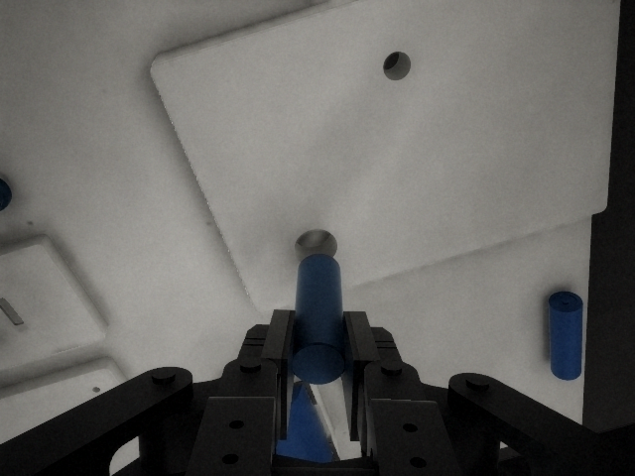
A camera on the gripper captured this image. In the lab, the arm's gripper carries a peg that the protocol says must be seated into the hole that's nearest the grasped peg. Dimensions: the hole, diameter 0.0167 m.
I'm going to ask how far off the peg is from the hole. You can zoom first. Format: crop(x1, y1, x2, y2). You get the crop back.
crop(220, 200, 460, 440)
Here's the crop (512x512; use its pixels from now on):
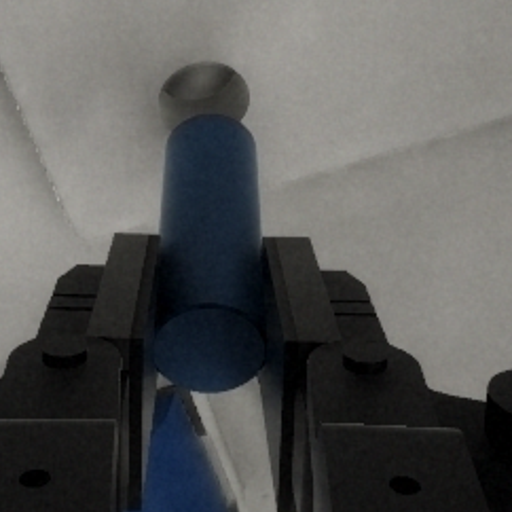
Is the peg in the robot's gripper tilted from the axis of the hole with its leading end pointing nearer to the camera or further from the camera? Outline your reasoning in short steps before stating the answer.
Leading end at x=210, y=151
30 mm back along its center line: x=210, y=257
If it were straight, that would be at x=238, y=266
The difference has a component of 13.7 px nearer to the camera
At about 4.98 px/mm, that's 13.7 / 4.98 = 2.8 mm
Its back end leans asin(2.8 / 30) = 5° that way, so its leading end points further from the camera
=> Further
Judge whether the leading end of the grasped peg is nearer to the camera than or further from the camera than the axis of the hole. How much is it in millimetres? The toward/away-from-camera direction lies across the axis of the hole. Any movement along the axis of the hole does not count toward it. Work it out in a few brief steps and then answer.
Leading end at x=210, y=151, hole at x=203, y=102
Gap along the axis ≈ 12.4 mm
Pushed straight in, it lands at x=201, y=112
Its miss has a component of 9.8 px further from the camera
Scale that way ≈ 4.51 px/mm
Offset = 9.8 / 4.51 = 2.2 mm
=> 2.2 mm further
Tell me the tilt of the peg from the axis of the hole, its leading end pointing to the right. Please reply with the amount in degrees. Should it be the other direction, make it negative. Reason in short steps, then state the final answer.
Leading end at x=210, y=151
30 mm back along its center line: x=210, y=257
If it were straight, that would be at x=238, y=266
The difference has a component of 25.3 px to the left
At about 6.63 px/mm, that's 25.3 / 6.63 = 3.8 mm
Its back end leans asin(3.8 / 30) = 7° that way, so its leading end points to the right
=> 7
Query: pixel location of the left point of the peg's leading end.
x=166, y=159
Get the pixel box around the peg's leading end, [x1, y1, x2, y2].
[165, 111, 256, 189]
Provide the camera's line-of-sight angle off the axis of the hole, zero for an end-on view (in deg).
34
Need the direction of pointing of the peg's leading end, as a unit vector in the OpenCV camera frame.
[0.01, -0.47, 0.88]
